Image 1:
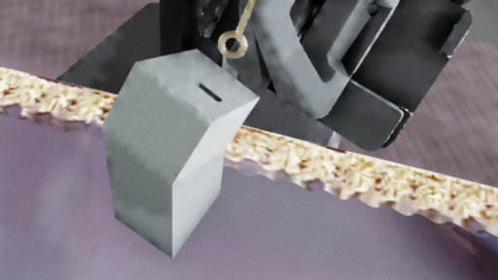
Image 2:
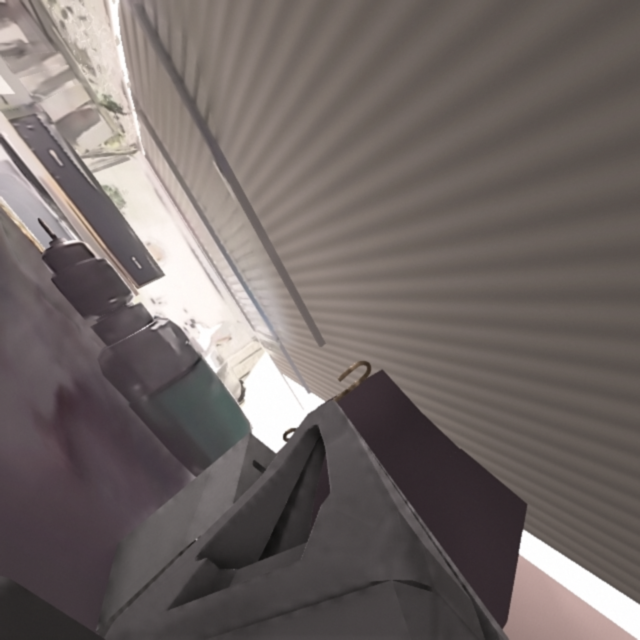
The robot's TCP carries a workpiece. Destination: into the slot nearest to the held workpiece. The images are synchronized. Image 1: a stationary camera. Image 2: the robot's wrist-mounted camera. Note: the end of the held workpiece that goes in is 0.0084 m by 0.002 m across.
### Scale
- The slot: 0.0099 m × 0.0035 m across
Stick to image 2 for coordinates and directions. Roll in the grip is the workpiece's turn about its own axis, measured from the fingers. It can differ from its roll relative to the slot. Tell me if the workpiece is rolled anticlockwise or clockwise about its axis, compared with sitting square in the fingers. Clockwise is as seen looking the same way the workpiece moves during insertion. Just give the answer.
anticlockwise
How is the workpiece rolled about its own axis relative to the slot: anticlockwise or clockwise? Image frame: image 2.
anticlockwise
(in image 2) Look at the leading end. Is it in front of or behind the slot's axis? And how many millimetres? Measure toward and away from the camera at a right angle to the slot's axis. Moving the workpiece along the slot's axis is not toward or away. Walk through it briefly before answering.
Image 2: leading end at (284, 441), slot at (261, 468)
Image 1: leading end at (226, 57), slot at (208, 91)
Let g be the gap along the axis, d the offset away from image 2's camera, and s the offset downward in image 2
s ≈ -2.8 mm
In image 2 it looks 13.3 mm out along the axis: 0.82 g + 0.57 d + 0.01 s = 13.3
In image 1 it looks 11.0 mm out along the axis: 0.92 g - 0.26 d + 0.28 s = 11.0
Solving: g = 13.8 mm, d = 3.5 mm
=> behind, 3.5 mm
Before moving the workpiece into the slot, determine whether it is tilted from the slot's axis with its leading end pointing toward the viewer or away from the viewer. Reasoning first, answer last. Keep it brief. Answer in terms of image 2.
If it were straight, the workpiece would be seen about 61° from end-on
It's seen about 69° from end-on
Its rear end leans 69 - 61 = 8° away from the viewer, so its leading end points toward the viewer
=> toward
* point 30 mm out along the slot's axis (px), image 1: (260, 7)
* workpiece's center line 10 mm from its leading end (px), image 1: (241, 27)
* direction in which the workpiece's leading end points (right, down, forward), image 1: [-0.42, 0.76, 0.50]
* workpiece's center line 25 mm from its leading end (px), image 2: (328, 404)
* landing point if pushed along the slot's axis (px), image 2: (261, 459)
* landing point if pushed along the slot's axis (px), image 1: (203, 95)
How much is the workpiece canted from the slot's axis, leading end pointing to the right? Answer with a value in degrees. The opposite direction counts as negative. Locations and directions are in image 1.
6
